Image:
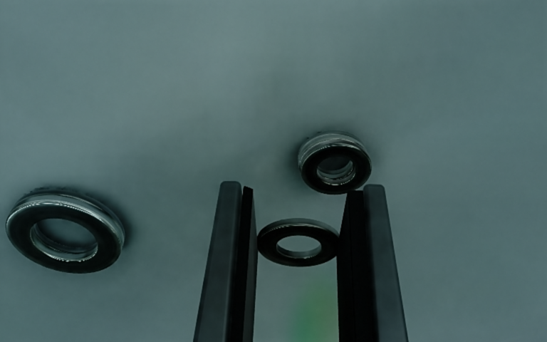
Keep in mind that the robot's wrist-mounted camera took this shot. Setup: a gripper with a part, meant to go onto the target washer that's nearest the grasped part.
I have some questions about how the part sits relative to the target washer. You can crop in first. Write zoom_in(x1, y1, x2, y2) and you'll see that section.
zoom_in(150, 70, 410, 330)
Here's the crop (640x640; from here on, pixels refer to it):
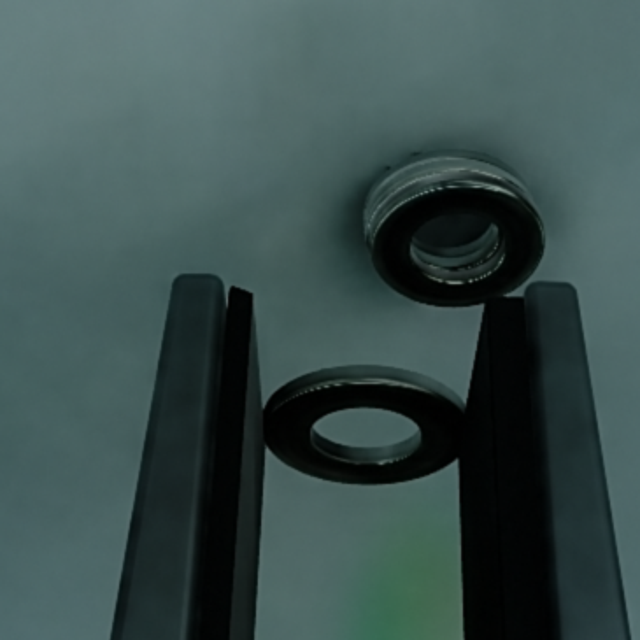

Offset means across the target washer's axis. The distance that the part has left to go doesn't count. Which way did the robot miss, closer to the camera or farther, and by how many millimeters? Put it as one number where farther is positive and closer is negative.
-4.5 mm

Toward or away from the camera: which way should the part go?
Away from the camera

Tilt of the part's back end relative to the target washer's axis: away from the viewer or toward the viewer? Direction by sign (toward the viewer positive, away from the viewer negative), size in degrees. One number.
-9

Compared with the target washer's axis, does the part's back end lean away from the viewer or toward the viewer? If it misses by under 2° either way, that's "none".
Away

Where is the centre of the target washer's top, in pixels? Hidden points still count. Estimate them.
[457, 249]

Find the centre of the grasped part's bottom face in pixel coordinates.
[365, 419]

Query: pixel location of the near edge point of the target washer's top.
[456, 182]

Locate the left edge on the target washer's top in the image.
[368, 253]

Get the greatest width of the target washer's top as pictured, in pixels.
177

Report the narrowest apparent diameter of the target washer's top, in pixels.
127

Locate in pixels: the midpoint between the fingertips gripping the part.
[368, 374]

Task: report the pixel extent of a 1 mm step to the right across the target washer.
9.0

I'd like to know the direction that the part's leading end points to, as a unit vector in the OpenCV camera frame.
[0.04, -0.79, 0.61]

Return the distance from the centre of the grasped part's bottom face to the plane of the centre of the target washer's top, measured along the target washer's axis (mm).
27.7

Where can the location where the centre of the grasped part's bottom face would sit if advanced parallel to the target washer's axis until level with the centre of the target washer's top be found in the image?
[364, 223]

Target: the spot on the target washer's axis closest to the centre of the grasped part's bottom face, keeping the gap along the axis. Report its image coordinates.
[472, 445]

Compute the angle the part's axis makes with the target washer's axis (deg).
9
